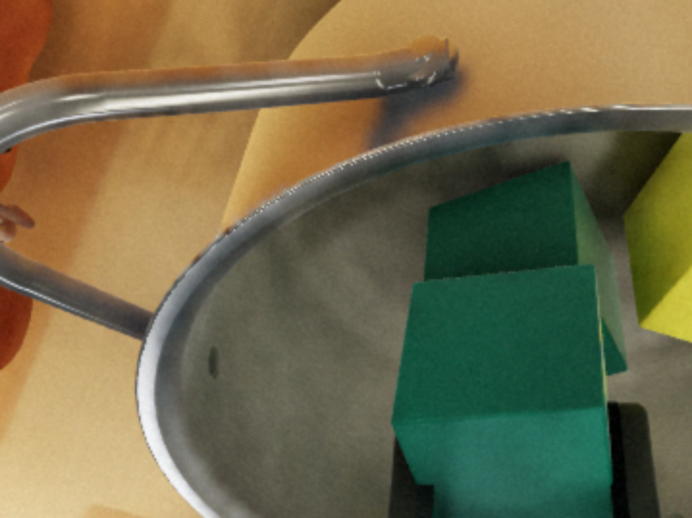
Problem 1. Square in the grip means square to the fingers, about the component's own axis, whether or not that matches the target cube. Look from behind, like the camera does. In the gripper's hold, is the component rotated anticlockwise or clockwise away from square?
It's rotated anticlockwise by 7 degrees.
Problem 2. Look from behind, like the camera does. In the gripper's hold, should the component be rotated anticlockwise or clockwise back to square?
It should be rotated clockwise by 7 degrees.
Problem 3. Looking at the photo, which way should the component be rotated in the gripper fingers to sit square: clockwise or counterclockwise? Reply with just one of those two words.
clockwise
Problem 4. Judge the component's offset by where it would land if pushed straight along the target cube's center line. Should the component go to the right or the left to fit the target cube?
It should go to the right.
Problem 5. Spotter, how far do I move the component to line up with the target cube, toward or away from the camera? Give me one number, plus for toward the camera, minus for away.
-7.3 mm
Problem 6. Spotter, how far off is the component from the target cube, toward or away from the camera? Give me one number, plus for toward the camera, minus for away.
+7.3 mm
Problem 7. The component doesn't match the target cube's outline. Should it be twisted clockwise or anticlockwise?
anticlockwise
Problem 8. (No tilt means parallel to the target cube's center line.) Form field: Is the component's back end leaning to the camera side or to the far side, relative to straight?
The back end leans 5° to the camera side.
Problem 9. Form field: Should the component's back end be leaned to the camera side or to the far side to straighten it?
The back end should be leaned 5° to the far side.
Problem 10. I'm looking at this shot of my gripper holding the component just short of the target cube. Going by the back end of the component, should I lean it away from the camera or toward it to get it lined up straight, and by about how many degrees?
Away from the camera, 5°
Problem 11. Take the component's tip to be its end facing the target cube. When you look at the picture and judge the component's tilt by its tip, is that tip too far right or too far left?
The tip is too far right.
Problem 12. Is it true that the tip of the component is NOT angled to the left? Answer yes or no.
yes
